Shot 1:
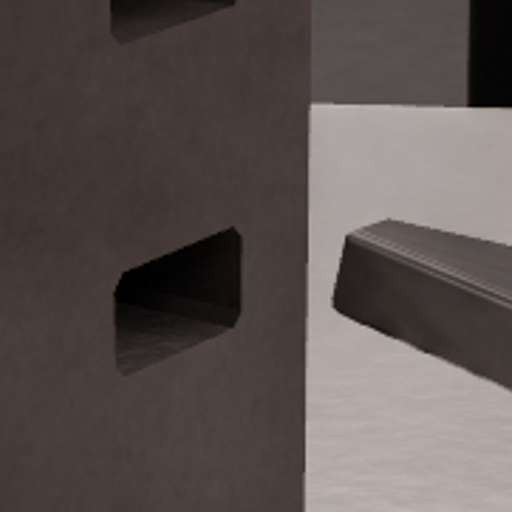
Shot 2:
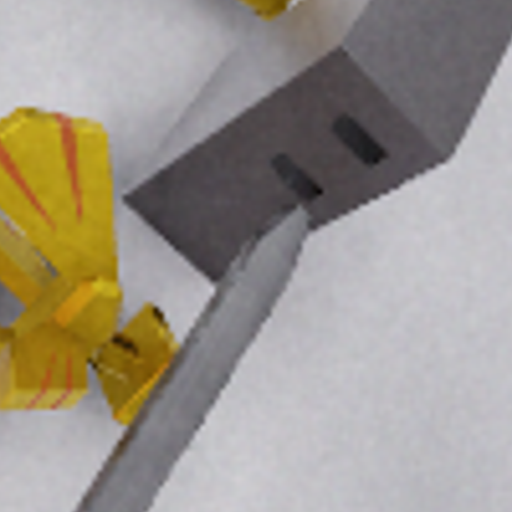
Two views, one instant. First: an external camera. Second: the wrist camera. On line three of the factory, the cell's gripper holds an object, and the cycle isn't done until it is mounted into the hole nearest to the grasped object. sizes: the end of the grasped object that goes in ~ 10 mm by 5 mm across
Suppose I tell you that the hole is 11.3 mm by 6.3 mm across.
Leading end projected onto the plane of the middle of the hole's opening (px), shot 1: (216, 235)

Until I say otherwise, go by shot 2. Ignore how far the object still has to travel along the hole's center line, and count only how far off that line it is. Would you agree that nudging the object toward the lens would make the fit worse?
Yes

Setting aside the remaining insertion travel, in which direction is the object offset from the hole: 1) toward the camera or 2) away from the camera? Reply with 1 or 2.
1
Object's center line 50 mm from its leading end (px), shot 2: (167, 421)

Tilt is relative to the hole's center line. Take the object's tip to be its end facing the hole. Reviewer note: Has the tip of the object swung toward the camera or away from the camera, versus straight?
The tip has swung 8° toward the camera.

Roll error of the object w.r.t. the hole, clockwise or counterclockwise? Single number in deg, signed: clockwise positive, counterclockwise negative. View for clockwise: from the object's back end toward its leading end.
6

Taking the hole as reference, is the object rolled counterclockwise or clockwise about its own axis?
Clockwise
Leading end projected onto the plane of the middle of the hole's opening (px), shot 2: (316, 184)
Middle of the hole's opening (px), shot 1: (179, 301)
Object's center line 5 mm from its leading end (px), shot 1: (442, 291)
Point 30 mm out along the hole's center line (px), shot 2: (227, 283)
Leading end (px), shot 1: (351, 262)

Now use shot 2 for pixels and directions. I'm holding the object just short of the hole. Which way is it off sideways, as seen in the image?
Right.
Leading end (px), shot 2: (299, 211)
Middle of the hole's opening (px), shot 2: (294, 177)
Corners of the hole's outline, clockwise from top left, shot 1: (113, 276), (242, 222), (241, 324), (115, 381)

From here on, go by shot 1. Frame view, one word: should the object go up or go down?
down

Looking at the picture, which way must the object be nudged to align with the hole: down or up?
Down
